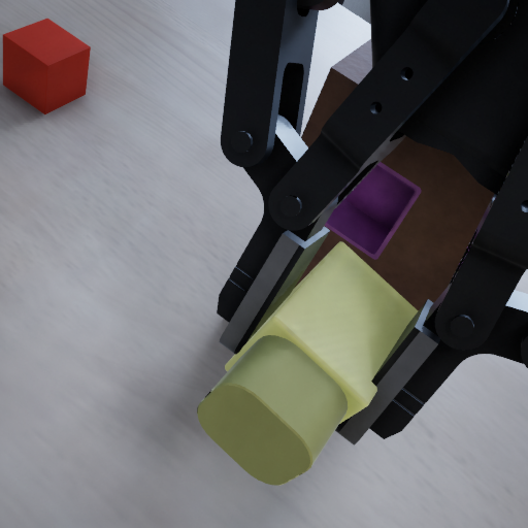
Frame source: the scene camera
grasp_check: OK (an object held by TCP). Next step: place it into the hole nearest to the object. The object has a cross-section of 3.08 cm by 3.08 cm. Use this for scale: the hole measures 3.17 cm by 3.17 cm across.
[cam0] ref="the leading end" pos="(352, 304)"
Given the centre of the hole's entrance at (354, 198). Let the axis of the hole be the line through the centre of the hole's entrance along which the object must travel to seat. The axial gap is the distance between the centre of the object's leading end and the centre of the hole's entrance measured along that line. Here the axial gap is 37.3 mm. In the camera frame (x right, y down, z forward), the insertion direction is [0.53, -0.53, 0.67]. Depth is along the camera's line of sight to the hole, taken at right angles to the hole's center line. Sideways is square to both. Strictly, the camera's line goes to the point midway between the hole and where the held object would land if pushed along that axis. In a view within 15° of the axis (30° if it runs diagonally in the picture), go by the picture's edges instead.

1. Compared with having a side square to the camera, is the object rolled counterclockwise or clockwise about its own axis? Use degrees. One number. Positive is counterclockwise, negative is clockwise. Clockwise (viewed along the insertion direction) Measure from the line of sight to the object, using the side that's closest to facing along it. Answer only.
-8

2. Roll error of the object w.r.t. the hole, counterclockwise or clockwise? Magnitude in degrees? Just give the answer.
clockwise, 11 degrees

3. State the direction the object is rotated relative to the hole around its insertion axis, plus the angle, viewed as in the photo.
clockwise, 11°

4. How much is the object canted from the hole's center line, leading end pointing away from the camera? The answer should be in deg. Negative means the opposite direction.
1

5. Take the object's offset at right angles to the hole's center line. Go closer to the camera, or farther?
Closer.

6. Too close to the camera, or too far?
Too far.

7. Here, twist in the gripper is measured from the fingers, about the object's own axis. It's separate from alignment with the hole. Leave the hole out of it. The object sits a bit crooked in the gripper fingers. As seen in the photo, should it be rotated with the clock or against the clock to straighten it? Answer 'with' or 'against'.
against
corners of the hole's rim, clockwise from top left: (332, 135), (416, 190), (374, 255), (299, 204)
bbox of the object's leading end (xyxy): [289, 239, 424, 361]
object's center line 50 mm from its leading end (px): (262, 422)
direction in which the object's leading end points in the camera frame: [0.52, -0.52, 0.67]
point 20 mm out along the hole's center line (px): (326, 227)
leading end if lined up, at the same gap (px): (299, 256)
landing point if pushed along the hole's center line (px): (401, 239)
